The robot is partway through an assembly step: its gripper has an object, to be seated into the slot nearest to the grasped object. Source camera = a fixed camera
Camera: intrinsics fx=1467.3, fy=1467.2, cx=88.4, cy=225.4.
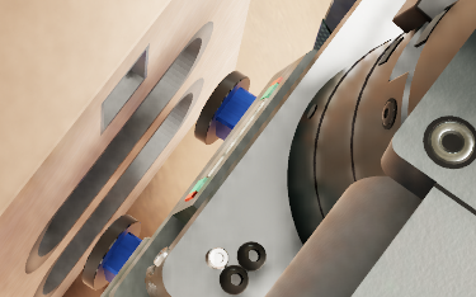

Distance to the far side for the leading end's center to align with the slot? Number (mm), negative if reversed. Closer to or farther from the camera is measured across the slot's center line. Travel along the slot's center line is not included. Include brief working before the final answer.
Leading end at (161, 175), slot at (121, 146)
Gap along the axis ≈ 13.7 mm
Pushed straight in, it lands at (121, 147)
Its miss has a component of 0.4 px to the far side
Scale that way ≈ 0.73 px/mm
Offset = 0.4 / 0.73 = 0.5 mm
Final answer: -0.5
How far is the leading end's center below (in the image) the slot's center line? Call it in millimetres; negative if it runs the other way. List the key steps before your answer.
Leading end at (161, 175), slot at (121, 146)
Gap along the axis ≈ 13.7 mm
Pushed straight in, it lands at (121, 147)
Its miss has a component of 1.5 px toward the bottom of the picture
Scale that way ≈ 3.64 px/mm
Offset = 1.5 / 3.64 = 0.4 mm
Final answer: 0.4
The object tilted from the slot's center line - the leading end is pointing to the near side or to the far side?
Far side
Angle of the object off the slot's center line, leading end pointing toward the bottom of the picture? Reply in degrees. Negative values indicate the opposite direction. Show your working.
Leading end at (161, 175)
10 mm back along its center line: (191, 194)
If it were straight, that would be at (191, 195)
The difference has a component of 0.8 px toward the top of the picture
At about 3.68 px/mm, that's 0.8 / 3.68 = 0.2 mm
Its rear end leans asin(0.2 / 10) = 1° that way, so its leading end points toward the bottom of the picture
Final answer: 1
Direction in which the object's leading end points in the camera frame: [-0.80, -0.53, 0.28]
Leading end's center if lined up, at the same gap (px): (162, 173)
